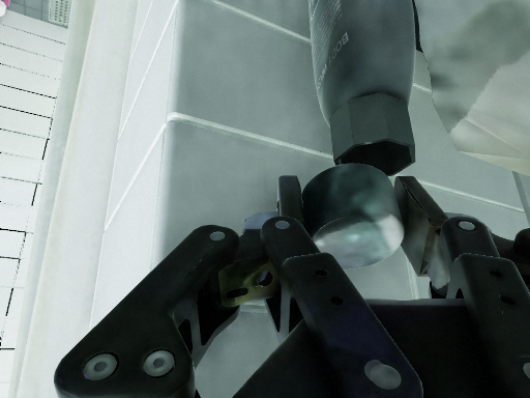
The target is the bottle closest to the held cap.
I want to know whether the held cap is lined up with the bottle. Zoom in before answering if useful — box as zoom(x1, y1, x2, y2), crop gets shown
zoom(230, 50, 460, 280)
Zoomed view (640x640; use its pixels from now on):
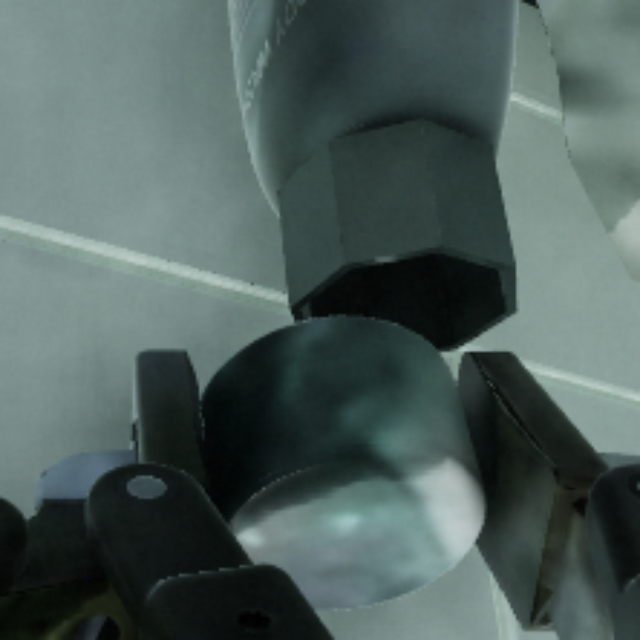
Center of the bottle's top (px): (405,310)
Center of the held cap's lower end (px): (322,403)
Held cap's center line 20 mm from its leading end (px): (343,518)
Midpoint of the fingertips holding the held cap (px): (317,406)
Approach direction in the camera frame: [-0.02, -0.91, 0.42]
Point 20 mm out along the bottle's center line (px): (426,445)
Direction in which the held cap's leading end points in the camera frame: [-0.01, -0.75, 0.66]
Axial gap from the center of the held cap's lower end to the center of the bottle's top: 9.1 mm
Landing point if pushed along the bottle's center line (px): (315,346)

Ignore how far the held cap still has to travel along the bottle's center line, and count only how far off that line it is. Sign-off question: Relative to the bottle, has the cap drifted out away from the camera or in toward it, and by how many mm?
Out away from the camera, 6.8 mm

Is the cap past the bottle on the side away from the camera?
Yes

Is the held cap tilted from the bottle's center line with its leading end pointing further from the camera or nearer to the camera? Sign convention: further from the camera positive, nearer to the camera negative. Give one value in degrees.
16

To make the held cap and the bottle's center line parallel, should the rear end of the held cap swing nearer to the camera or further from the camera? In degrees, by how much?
Further, 16 degrees

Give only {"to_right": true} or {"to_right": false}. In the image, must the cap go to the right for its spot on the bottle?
{"to_right": true}

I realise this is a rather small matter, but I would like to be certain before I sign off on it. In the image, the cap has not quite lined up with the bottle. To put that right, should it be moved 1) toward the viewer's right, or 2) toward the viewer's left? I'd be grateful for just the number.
1

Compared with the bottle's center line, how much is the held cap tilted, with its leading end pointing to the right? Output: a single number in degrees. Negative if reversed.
-4

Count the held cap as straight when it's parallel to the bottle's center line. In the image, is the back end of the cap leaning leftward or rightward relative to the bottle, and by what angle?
Rightward, 4°
